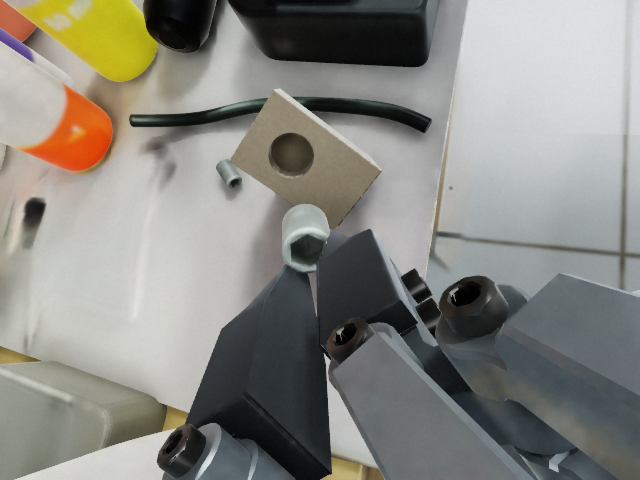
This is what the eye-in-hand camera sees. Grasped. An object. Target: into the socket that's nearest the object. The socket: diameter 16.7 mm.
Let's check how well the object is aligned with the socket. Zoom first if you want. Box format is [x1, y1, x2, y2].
[250, 110, 430, 290]
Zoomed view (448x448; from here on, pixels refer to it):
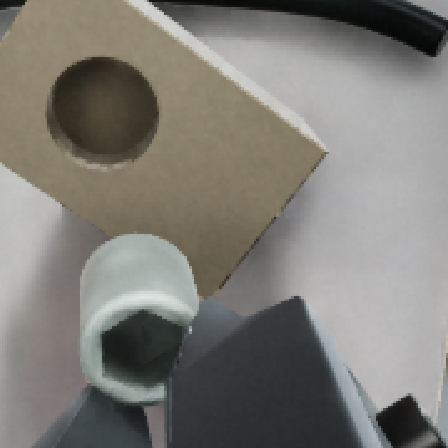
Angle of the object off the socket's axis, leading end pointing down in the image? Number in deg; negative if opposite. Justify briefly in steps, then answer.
Leading end at [136, 283]
10 mm back along its center line: [140, 321]
If it were straight, that would be at [135, 315]
The difference has a component of 6.8 px down in the image
At about 8.23 px/mm, that's 6.8 / 8.23 = 0.8 mm
Its back end leans asin(0.8 / 10) = 5° that way, so its leading end points up in the image
Answer: -5
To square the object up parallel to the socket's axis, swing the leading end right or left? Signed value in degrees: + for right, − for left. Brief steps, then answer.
Leading end at [136, 283]
10 mm back along its center line: [140, 321]
If it were straight, that would be at [135, 315]
The difference has a component of 5.5 px right
At about 8.91 px/mm, that's 5.5 / 8.91 = 0.6 mm
Its back end leans asin(0.6 / 10) = 3° that way, so its leading end points left
Answer: 3
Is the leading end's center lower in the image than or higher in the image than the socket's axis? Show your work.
Leading end at [136, 283], socket at [102, 114]
Gap along the axis ≈ 33.0 mm
Pushed straight in, it lands at [139, 209]
Its miss has a component of 94.9 px down in the image
Scale that way ≈ 6.52 px/mm
Offset = 94.9 / 6.52 = 14.6 mm
Answer: Lower
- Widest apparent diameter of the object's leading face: 113 px
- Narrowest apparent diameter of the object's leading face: 102 px
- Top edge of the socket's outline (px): [100, 56]
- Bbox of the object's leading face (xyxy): [79, 231, 192, 333]
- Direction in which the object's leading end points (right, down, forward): [-0.08, -0.46, 0.88]
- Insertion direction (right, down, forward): [-0.02, -0.39, 0.92]
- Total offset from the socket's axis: 15.5 mm
